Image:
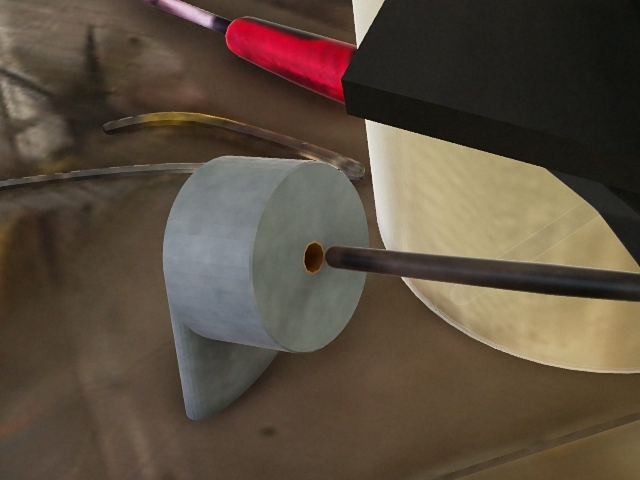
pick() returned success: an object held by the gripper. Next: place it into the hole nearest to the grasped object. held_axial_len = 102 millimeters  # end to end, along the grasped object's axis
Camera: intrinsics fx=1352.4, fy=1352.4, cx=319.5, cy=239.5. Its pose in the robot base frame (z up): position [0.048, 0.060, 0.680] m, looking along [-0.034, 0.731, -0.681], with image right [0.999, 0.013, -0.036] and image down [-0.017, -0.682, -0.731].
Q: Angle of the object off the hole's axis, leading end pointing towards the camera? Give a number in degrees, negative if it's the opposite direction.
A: -1
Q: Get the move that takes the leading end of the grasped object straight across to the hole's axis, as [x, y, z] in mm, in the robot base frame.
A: [-1.9, -2.2, 1.6]
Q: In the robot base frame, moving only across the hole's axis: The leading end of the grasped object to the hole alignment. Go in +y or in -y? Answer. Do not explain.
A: -y
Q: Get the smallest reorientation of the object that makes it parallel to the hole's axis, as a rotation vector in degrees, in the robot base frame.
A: [1, 1, 0]
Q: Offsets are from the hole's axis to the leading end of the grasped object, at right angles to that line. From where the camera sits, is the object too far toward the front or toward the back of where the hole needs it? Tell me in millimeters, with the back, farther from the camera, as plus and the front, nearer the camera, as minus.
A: +3.3 mm
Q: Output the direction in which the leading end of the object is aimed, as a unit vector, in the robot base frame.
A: [-0.80, 0.49, -0.35]
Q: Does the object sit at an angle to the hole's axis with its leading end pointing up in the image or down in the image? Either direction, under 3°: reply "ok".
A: ok
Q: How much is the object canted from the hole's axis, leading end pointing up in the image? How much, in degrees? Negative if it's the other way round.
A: -1
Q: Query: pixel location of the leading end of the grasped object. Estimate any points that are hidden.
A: (327,256)
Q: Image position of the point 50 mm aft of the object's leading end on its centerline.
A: (531,275)
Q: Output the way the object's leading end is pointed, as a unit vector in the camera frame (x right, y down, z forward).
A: [-0.78, -0.07, 0.62]
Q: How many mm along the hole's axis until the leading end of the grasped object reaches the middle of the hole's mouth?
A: 1.0 mm
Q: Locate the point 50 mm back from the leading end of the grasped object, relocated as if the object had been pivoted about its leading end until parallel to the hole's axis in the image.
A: (534,279)
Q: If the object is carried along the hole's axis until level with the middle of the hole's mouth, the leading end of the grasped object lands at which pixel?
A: (323,255)
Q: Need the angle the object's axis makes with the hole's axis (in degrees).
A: 1°
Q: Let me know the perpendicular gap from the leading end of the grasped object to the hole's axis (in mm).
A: 3.3 mm
